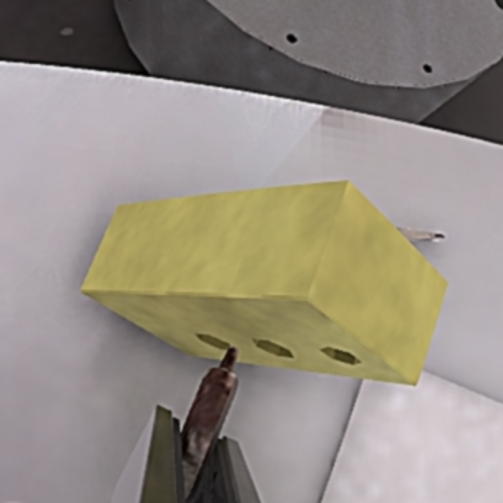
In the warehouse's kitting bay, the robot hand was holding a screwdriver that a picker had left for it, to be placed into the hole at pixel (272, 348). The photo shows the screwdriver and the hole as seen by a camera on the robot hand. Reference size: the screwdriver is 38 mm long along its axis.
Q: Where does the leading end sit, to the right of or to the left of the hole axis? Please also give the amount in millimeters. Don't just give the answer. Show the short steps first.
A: Leading end at [234, 348], hole at [272, 348]
Gap along the axis ≈ 4.4 mm
Pushed straight in, it lands at [240, 331]
Its miss has a component of 36.2 px to the left
Scale that way ≈ 4.23 px/mm
Offset = 36.2 / 4.23 = 8.6 mm
So: 8.6 mm left
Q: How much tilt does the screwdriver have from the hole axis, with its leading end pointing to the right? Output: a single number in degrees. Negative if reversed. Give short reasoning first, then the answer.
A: Leading end at [234, 348]
30 mm back along its center line: [186, 466]
If it were straight, that would be at [188, 469]
The difference has a component of 2.0 px to the left
At about 4.46 px/mm, that's 2.0 / 4.46 = 0.4 mm
Its rear end leans asin(0.4 / 30) = 1° that way, so its leading end points to the right
So: 1
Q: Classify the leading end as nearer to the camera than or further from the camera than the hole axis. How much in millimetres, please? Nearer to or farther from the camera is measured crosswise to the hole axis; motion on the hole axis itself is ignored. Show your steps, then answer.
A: Leading end at [234, 348], hole at [272, 348]
Gap along the axis ≈ 4.4 mm
Pushed straight in, it lands at [240, 331]
Its miss has a component of 4.8 px nearer to the camera
Scale that way ≈ 1.05 px/mm
Offset = 4.8 / 1.05 = 4.6 mm
So: 4.6 mm nearer
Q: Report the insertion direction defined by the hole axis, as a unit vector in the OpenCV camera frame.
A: [0.35, -0.92, 0.15]
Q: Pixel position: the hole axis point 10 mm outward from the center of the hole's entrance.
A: [258, 386]
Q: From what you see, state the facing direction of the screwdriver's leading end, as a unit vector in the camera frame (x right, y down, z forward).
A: [0.36, -0.89, 0.28]
